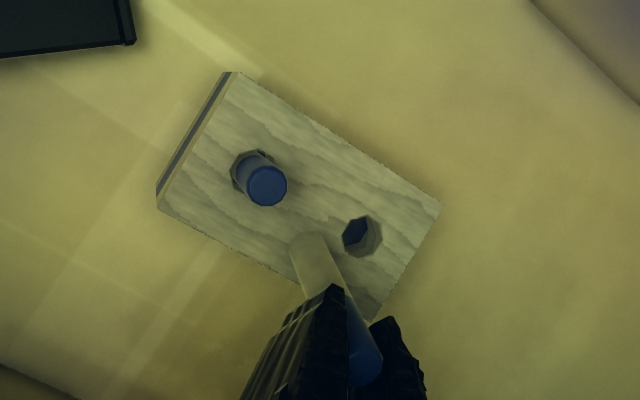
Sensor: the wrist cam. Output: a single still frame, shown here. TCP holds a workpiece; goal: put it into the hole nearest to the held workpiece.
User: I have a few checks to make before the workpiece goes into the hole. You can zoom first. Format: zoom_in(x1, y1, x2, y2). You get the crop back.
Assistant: zoom_in(180, 100, 460, 380)
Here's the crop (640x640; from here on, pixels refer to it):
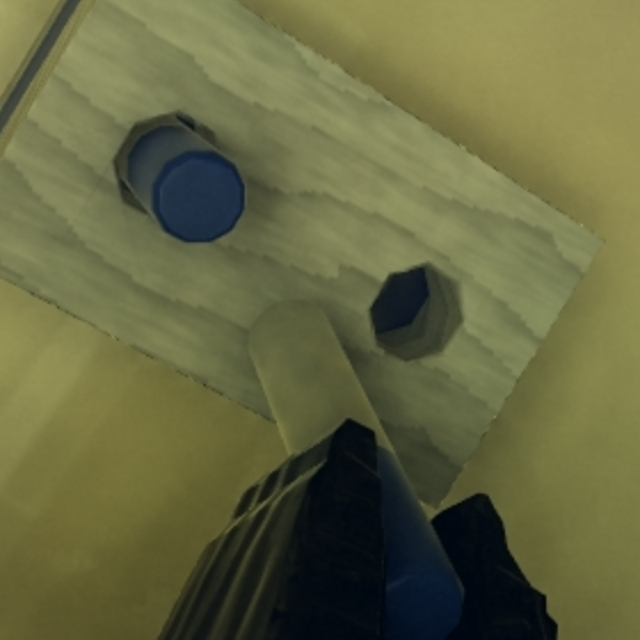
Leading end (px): (289, 335)
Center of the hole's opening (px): (418, 314)
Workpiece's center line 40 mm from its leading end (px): (398, 582)
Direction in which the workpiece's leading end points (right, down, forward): [-0.23, -0.42, 0.88]
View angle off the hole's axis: 25 deg
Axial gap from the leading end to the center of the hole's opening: 2.9 mm
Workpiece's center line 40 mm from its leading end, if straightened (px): (418, 480)
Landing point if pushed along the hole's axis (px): (282, 328)

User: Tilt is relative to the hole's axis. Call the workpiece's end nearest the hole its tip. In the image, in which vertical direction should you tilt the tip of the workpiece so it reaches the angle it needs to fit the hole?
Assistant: Down

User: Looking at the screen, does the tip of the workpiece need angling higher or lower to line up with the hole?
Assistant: Lower

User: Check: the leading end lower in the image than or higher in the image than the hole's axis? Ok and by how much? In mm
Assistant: Lower, 0.3 mm

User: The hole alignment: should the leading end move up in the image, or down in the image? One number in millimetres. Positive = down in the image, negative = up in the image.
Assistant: -0.3

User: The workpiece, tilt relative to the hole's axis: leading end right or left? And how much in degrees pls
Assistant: Right, 2 deg

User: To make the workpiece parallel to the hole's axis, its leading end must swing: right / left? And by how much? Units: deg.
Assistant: Left, 2 deg
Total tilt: 13 deg
